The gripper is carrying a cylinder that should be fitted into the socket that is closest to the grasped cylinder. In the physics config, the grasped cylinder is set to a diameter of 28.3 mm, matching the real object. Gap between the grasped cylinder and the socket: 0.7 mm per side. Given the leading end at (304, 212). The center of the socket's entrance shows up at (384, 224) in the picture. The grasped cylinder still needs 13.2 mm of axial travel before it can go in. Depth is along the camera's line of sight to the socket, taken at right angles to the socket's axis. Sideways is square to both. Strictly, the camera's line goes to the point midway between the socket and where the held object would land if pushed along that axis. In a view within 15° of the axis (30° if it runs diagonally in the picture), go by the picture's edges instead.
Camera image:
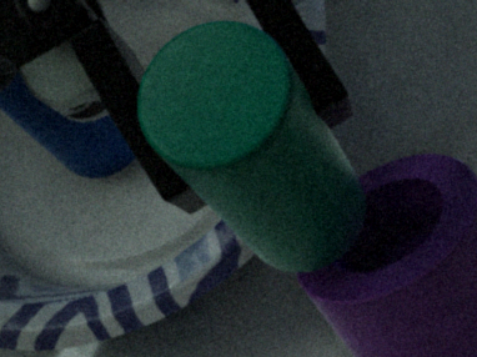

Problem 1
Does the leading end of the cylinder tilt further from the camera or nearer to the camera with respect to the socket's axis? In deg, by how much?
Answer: 33° further
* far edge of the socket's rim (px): (363, 195)
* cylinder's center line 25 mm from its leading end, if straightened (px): (245, 129)
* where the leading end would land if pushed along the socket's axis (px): (333, 253)
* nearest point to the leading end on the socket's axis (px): (356, 182)
